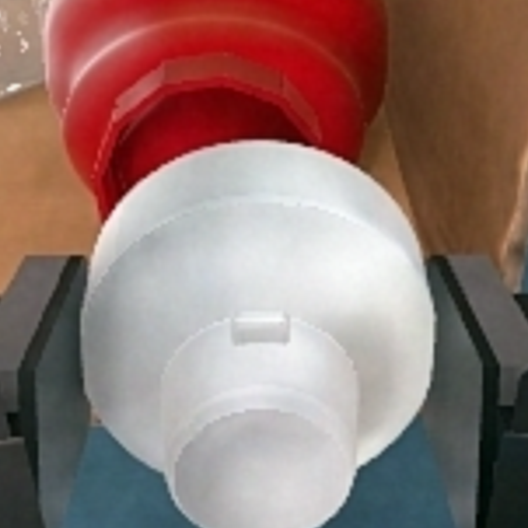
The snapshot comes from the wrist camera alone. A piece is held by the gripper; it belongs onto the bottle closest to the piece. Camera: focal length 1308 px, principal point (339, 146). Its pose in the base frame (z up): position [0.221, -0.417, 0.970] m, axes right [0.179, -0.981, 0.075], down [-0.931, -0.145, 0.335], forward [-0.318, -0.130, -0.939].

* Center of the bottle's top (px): (212, 190)
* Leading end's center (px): (258, 287)
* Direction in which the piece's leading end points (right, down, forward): [-0.06, -0.45, 0.89]
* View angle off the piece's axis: 33°
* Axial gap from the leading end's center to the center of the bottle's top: 34.7 mm
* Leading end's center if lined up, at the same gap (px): (208, 292)
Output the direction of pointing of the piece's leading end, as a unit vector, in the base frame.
[0.12, 0.01, -0.99]
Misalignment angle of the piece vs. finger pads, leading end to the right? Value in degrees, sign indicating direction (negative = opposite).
0
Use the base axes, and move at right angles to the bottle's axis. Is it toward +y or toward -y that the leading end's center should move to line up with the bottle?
+y
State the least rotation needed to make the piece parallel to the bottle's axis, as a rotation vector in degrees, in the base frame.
[-1, 7, 0]
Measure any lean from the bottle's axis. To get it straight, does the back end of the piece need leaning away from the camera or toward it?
Toward the camera
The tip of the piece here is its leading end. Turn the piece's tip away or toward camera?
away
